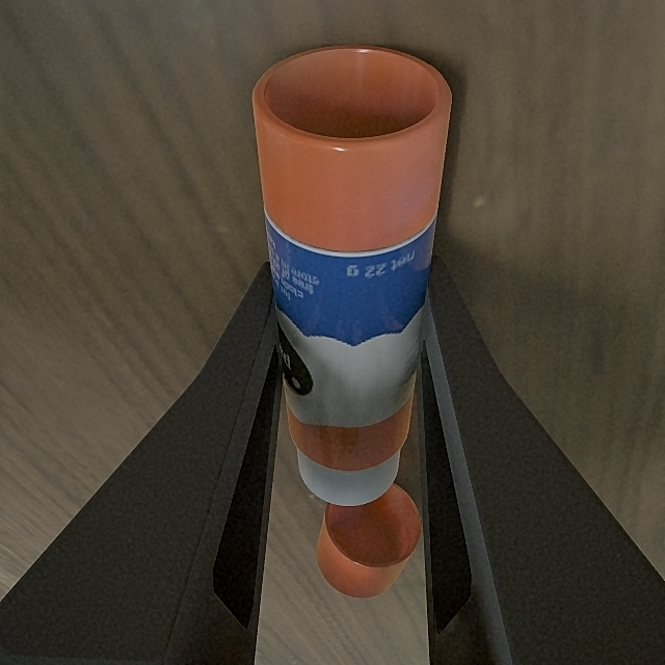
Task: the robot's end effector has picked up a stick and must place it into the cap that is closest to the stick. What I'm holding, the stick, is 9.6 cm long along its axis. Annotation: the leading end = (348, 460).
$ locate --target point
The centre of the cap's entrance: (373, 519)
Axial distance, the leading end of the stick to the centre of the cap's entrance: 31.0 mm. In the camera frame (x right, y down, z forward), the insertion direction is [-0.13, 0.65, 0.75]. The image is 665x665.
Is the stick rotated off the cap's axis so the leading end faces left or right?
right

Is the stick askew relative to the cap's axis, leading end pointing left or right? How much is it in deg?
8 deg right
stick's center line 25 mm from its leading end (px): (349, 400)
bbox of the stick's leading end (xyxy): [298, 418, 398, 506]
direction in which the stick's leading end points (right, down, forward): [0.01, 0.66, 0.75]
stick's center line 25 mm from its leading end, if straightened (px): (366, 401)
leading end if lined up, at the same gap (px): (396, 463)
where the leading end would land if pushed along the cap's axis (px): (331, 516)
